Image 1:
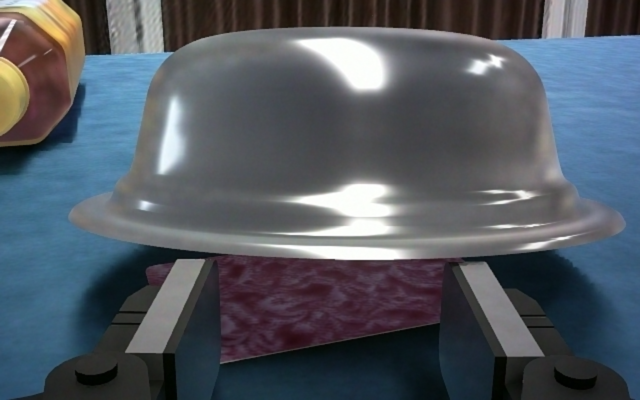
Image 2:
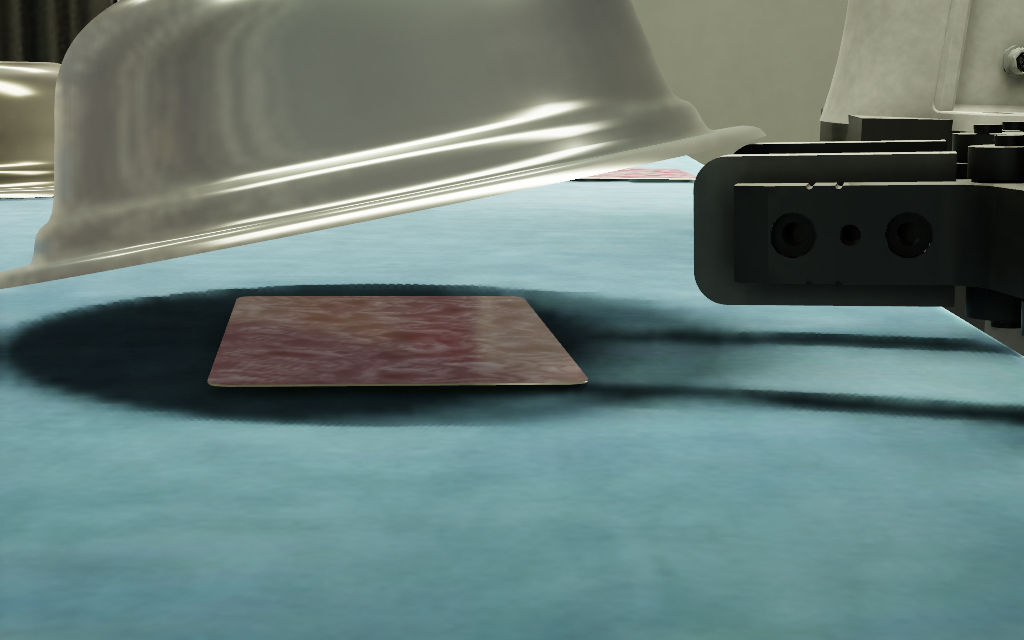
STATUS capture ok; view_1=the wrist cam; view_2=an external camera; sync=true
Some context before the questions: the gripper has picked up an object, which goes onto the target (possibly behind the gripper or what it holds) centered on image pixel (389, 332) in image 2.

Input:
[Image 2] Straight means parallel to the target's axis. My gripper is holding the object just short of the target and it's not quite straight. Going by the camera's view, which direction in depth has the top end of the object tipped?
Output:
Away from the camera

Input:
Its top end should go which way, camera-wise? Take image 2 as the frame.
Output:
Toward the camera.

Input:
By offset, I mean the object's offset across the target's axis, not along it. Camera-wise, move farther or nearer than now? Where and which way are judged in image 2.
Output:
Nearer

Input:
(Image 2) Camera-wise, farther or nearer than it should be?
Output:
Farther

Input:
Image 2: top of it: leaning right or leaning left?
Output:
left

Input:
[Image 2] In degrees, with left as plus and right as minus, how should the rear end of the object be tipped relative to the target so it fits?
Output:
-11.6°

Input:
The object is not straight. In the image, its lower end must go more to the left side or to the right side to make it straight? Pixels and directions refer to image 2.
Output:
left

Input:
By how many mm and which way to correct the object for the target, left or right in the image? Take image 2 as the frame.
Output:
2.1 mm right

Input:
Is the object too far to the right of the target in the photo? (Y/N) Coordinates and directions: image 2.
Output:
N

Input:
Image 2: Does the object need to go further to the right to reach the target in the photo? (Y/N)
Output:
Y
